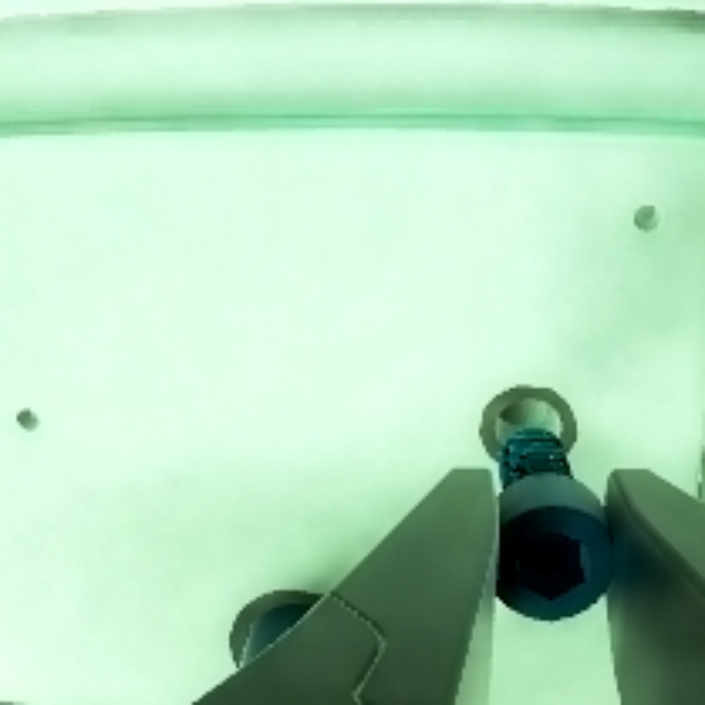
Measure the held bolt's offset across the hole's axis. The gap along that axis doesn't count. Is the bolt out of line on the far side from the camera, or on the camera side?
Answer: On the camera side, 2 mm.
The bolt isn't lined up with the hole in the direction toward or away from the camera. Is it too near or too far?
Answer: Too near
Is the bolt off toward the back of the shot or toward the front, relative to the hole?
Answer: Toward the front
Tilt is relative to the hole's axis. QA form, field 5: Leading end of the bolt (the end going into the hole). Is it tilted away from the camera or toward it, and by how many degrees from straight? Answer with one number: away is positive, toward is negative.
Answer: 5°
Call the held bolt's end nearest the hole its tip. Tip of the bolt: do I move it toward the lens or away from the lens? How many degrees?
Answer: Toward the lens, 5°
